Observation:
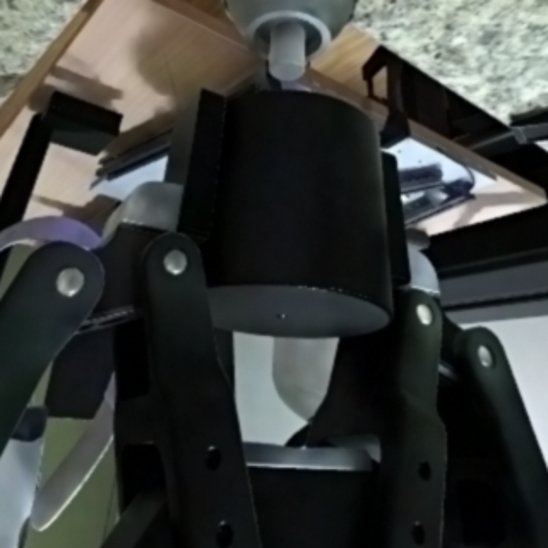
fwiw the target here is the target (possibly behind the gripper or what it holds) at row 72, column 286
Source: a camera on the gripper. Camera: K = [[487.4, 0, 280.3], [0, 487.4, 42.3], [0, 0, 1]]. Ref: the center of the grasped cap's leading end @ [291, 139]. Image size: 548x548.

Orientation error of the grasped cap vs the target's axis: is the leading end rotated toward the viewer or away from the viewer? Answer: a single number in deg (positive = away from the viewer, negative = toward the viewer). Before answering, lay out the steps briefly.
Leading end at [291, 139]
30 mm back along its center line: [285, 243]
If it were straight, that would be at [286, 245]
The difference has a component of 1.9 px toward the viewer
At about 1.14 px/mm, that's 1.9 / 1.14 = 1.7 mm
Its back end leans asin(1.7 / 30) = 3° that way, so its leading end points away from the viewer
Answer: 3
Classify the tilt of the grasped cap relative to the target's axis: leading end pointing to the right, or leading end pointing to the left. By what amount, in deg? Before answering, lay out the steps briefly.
Leading end at [291, 139]
30 mm back along its center line: [285, 243]
If it were straight, that would be at [286, 245]
The difference has a component of 1.5 px to the left
At about 3.91 px/mm, that's 1.5 / 3.91 = 0.4 mm
Its back end leans asin(0.4 / 30) = 1° that way, so its leading end points to the right
Answer: 1 deg right
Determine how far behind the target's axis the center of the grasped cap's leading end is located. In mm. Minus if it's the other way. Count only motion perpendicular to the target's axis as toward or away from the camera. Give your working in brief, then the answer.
Leading end at [291, 139], target at [286, 72]
Gap along the axis ≈ 25.9 mm
Pushed straight on, it lands at [293, 68]
Its miss has a component of 4.6 px toward the viewer
Scale that way ≈ 1.74 px/mm
Offset = 4.6 / 1.74 = 2.6 mm
Answer: -2.6
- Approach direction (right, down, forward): [0.05, -0.79, 0.62]
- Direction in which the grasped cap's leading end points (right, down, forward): [0.06, -0.75, 0.66]
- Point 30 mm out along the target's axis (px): [282, 156]
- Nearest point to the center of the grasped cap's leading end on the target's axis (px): [282, 143]
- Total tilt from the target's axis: 3 deg
